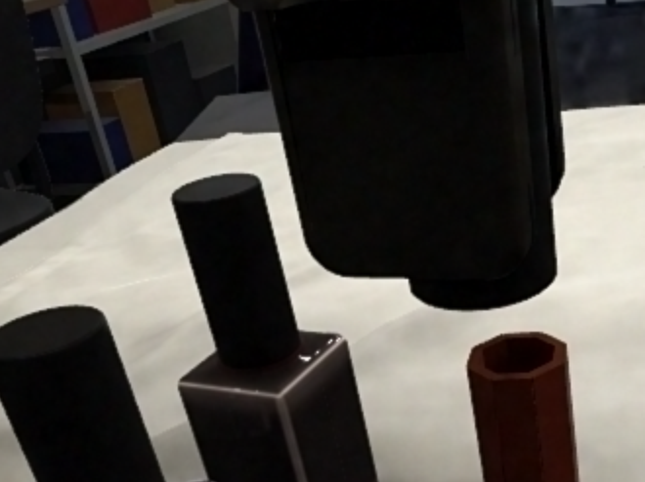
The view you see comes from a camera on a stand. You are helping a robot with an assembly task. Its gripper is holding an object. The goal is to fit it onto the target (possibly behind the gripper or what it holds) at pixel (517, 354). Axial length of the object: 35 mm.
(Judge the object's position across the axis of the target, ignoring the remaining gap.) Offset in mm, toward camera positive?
3 mm

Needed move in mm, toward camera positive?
-3 mm

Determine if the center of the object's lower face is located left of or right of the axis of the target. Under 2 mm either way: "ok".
Left

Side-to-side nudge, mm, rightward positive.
3 mm
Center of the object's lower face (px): x=483, y=279
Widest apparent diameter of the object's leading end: 148 px
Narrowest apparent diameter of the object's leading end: 60 px
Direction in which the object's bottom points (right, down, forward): [0.10, 0.85, 0.52]
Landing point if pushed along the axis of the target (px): x=495, y=368
